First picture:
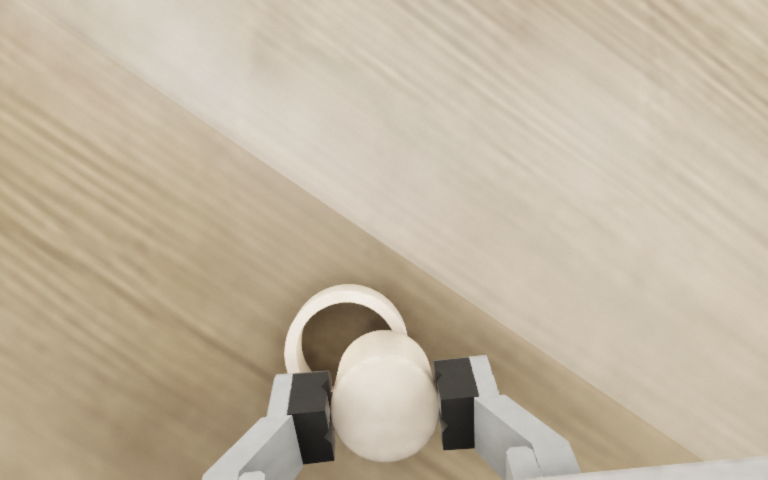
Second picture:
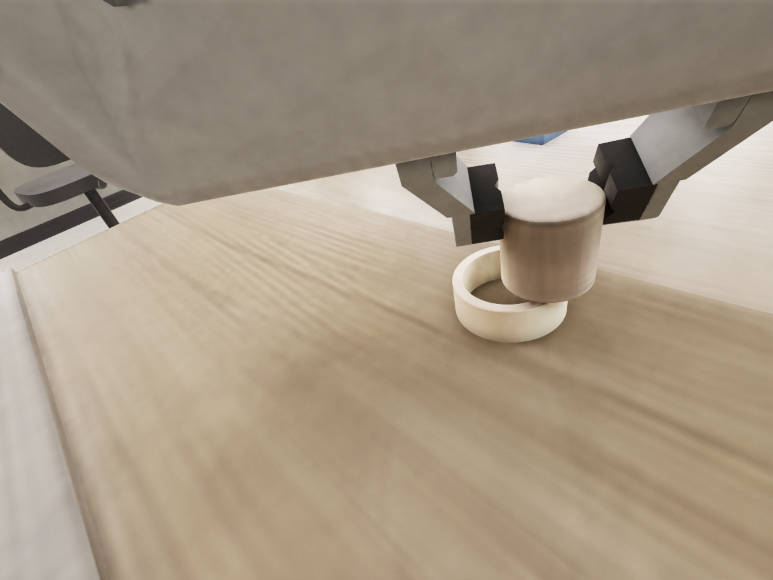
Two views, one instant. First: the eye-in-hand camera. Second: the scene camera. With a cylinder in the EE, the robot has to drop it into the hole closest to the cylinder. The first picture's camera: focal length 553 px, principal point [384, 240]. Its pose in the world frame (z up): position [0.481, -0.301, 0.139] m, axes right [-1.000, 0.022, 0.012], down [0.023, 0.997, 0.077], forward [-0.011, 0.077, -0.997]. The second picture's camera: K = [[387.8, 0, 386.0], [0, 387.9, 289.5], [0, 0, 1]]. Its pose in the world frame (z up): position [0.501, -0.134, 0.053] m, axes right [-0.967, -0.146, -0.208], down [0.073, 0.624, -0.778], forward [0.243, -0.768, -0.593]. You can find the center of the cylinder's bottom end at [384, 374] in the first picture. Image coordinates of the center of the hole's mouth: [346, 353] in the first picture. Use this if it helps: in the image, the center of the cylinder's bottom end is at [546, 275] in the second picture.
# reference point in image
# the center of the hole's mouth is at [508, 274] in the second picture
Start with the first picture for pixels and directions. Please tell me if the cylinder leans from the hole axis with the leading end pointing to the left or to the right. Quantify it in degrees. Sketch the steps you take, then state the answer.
Leading end at [384, 374]
20 mm back along its center line: [384, 398]
If it were straight, that would be at [385, 397]
The difference has a component of 0.3 px to the left
At about 3.57 px/mm, that's 0.3 / 3.57 = 0.1 mm
Its tail end leans asin(0.1 / 20) = 0° that way
Answer: 0°
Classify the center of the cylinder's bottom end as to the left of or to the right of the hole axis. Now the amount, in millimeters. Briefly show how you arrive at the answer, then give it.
Leading end at [384, 374], hole at [346, 353]
Gap along the axis ≈ 3.0 mm
Pushed straight in, it lands at [384, 371]
Its miss has a component of 38.6 px to the right
Scale that way ≈ 3.12 px/mm
Offset = 38.6 / 3.12 = 12.4 mm
Answer: 12.4 mm right
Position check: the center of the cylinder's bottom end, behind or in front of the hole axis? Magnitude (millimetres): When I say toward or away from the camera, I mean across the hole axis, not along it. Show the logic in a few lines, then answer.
The first picture: leading end at [384, 374], hole at [346, 353]
The second picture: leading end at [546, 275], hole at [508, 274]
Let g be the gap along the axis, d the offset away from the first picture's camera, and s the offset to the right in the first picture
s ≈ 12.4 mm
In the first picture it looks 4.3 mm out along the axis: 0.28 g + 0.95 d - 0.12 s = 4.3
In the second picture it looks -0.8 mm out along the axis: 0.8 g - 0.6 d - 0.01 s = -0.8
Solving: g = 3.1 mm, d = 5.2 mm
Answer: 5.2 mm behind
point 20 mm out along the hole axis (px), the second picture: [506, 226]
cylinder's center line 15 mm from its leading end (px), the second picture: [547, 237]
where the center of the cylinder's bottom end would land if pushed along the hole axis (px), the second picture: [545, 282]
